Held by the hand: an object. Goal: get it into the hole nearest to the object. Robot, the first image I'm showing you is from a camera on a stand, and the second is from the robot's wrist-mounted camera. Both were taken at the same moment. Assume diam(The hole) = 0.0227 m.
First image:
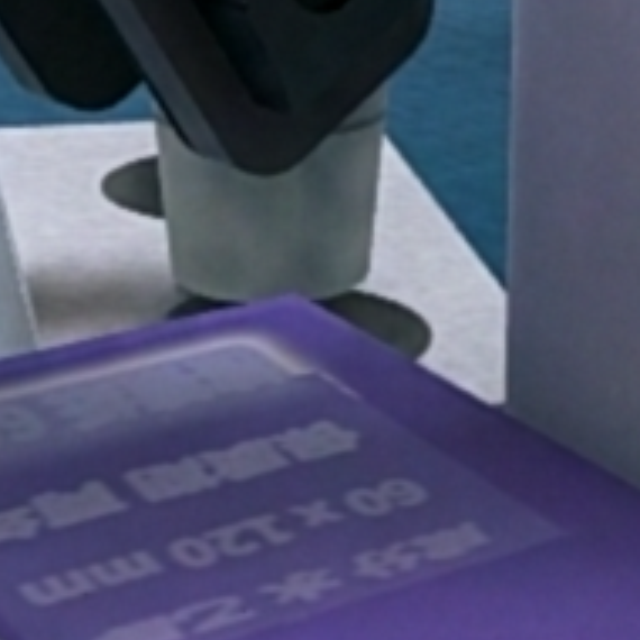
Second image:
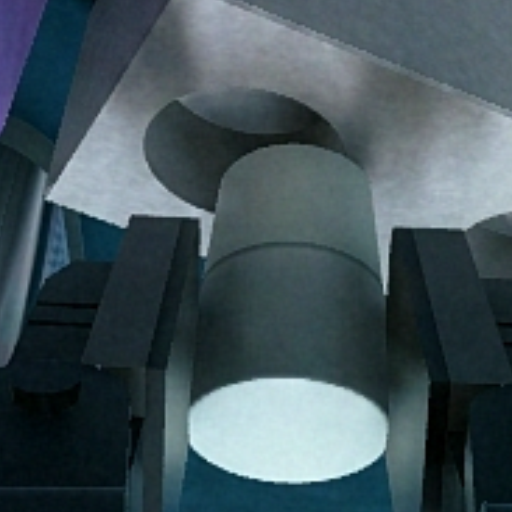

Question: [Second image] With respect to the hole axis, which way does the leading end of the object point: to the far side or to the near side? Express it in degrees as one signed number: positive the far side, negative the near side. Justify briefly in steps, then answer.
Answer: Leading end at [295, 190]
30 mm back along its center line: [287, 434]
If it were straight, that would be at [269, 430]
The difference has a component of 1.6 px to the far side
At about 5.34 px/mm, that's 1.6 / 5.34 = 0.3 mm
Its rear end leans asin(0.3 / 30) = 1° that way, so its leading end points to the near side
=> -1

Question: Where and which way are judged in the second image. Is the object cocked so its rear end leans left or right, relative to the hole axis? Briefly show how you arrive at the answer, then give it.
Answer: Leading end at [295, 190]
30 mm back along its center line: [287, 434]
If it were straight, that would be at [269, 430]
The difference has a component of 18.0 px right
At about 10.36 px/mm, that's 18.0 / 10.36 = 1.7 mm
Its rear end leans asin(1.7 / 30) = 3° that way, so its leading end points left
=> right

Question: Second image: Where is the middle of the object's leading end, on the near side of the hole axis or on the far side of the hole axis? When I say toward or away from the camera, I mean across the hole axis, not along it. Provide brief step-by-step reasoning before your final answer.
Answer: The second image: leading end at [295, 190], hole at [244, 156]
The first image: leading end at [270, 274], hole at [294, 331]
Let g be the gap along the axis, d the offset away from the second image's camera, and s the offset to the right in the second image
s ≈ 6.0 mm
In the second image it looks 2.9 mm out along the axis: 0.77 g + 0.64 d - 0.01 s = 2.9
In the first image it looks -2.1 mm across the axis (right is positive): 0.84 d - 0.54 s = -2.1
Solving: g = 2.7 mm, d = 1.4 mm
=> far side

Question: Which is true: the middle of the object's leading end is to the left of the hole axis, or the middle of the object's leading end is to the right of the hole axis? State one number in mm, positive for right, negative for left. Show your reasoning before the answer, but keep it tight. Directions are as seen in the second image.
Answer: Leading end at [295, 190], hole at [244, 156]
Gap along the axis ≈ 2.8 mm
Pushed straight in, it lands at [297, 171]
Its miss has a component of 54.4 px right
Scale that way ≈ 9.0 px/mm
Offset = 54.4 / 9.0 = 6.0 mm
=> 6.0
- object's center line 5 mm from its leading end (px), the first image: [270, 217]
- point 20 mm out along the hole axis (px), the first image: [298, 96]
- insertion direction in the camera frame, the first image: [-0.01, 0.93, 0.37]
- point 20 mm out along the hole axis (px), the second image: [223, 305]
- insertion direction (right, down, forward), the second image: [0.10, -0.71, 0.70]
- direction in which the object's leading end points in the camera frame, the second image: [0.04, -0.72, 0.69]
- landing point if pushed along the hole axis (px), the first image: [269, 305]

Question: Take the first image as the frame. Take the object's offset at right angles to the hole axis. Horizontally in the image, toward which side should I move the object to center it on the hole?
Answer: The right.

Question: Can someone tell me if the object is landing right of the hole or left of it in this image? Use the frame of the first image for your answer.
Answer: It's landing left of it.
